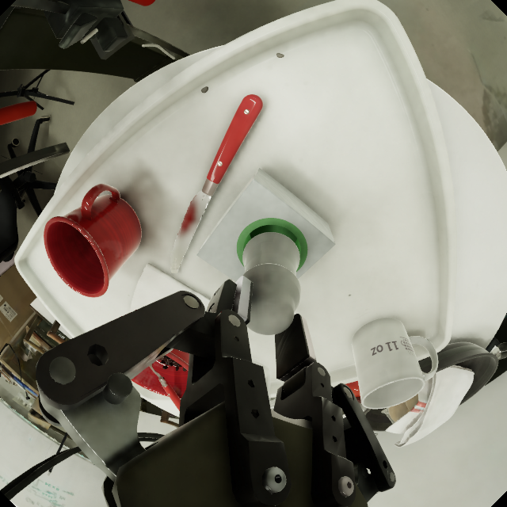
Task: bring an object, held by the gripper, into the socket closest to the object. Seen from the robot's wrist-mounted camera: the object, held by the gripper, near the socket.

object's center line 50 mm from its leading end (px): (268, 296)
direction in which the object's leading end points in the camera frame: [0.09, -0.44, 0.89]
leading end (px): (271, 258)
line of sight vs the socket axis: 30 degrees
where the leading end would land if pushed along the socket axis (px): (272, 250)
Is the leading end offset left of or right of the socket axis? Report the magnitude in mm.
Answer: right, 0.1 mm
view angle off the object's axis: 27 degrees
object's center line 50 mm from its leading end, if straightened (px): (266, 301)
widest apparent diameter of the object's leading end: 57 px
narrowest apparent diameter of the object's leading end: 50 px
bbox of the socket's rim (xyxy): [243, 224, 300, 274]
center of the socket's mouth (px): (271, 251)
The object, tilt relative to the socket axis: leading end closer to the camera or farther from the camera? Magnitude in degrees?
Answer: farther, 5 degrees
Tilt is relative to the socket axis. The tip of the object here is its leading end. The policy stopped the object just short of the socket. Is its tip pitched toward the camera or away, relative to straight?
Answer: Its tip is pitched away from the camera.
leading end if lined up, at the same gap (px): (271, 258)
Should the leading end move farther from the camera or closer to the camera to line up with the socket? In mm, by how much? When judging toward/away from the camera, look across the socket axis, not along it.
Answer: farther, 0.7 mm
